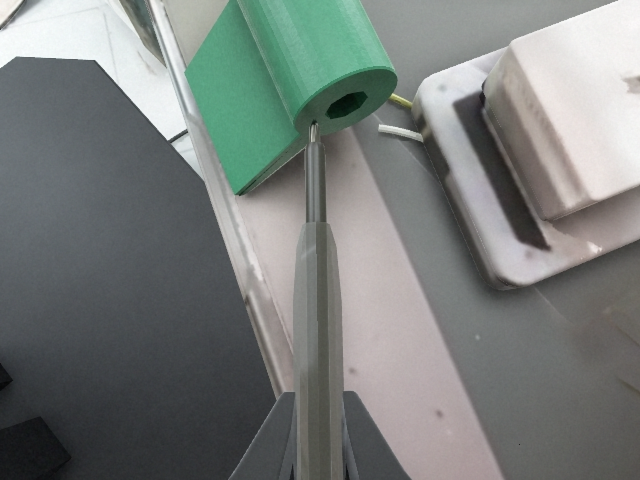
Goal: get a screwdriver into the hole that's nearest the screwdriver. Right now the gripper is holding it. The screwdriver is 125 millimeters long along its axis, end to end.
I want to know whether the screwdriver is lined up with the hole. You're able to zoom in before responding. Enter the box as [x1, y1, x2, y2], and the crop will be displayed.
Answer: [180, 20, 390, 230]
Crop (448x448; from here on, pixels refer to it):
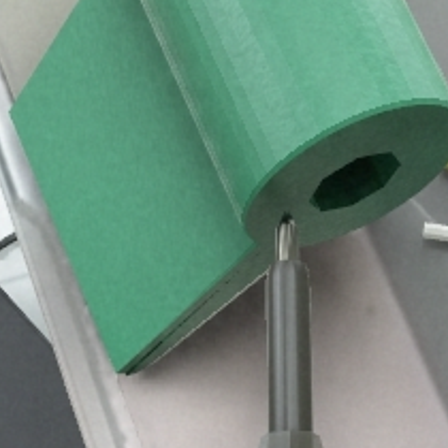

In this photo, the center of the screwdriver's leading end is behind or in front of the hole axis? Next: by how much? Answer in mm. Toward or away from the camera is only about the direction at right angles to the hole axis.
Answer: In front, 3.7 mm

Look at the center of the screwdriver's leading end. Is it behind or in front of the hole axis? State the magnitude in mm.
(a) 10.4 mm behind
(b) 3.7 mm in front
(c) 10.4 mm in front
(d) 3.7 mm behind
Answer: b

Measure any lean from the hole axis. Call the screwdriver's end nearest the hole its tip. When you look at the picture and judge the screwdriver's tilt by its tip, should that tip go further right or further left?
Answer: The tip should go further left.

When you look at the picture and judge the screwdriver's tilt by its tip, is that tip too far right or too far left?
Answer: The tip is too far right.

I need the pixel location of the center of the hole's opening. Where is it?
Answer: (354, 182)

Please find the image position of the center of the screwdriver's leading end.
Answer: (286, 207)

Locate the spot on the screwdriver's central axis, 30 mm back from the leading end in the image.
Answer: (290, 436)

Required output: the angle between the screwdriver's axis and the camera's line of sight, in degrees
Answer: 64.5°

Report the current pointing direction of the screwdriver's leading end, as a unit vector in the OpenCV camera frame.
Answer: [-0.02, -0.98, 0.17]

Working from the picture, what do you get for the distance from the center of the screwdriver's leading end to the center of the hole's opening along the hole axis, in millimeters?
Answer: 0.4 mm

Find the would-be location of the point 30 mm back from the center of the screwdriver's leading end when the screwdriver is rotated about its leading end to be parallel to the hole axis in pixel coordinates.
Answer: (382, 416)
